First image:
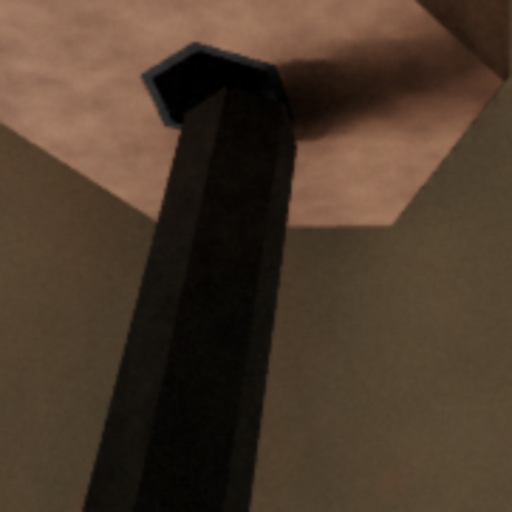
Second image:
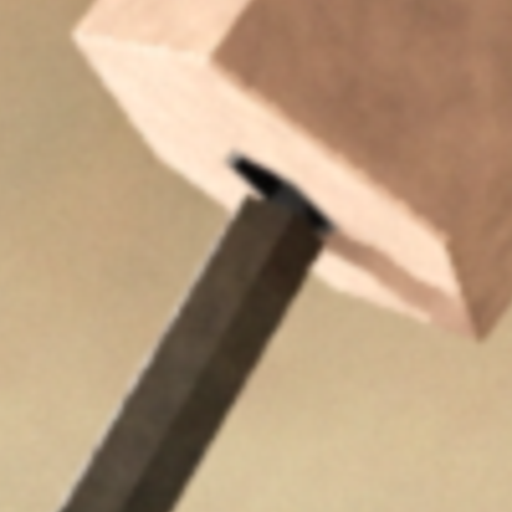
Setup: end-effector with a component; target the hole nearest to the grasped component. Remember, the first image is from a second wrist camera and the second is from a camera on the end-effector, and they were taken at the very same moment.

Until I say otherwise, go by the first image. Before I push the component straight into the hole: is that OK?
No. Tilt the component's back end 10° farther from the camera, pivoting on its leading end. Move the component 2.6 mm left and 1.4 mm closer to the camera. Then guide it straight in.
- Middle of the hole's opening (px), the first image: (217, 97)
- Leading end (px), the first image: (241, 130)
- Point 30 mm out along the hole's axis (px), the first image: (143, 426)
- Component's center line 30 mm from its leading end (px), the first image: (182, 435)
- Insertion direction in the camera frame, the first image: [0.19, -0.79, 0.58]
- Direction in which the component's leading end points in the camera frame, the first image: [0.17, -0.68, 0.72]
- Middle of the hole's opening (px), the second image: (280, 194)
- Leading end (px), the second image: (280, 225)
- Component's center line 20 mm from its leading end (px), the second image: (178, 400)
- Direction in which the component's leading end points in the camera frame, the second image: [0.49, -0.85, 0.18]
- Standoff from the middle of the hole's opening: 1.9 mm
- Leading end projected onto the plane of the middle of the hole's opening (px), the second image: (291, 209)
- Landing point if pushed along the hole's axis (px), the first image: (244, 112)
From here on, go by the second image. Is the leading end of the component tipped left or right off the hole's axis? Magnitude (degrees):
Left, 5°
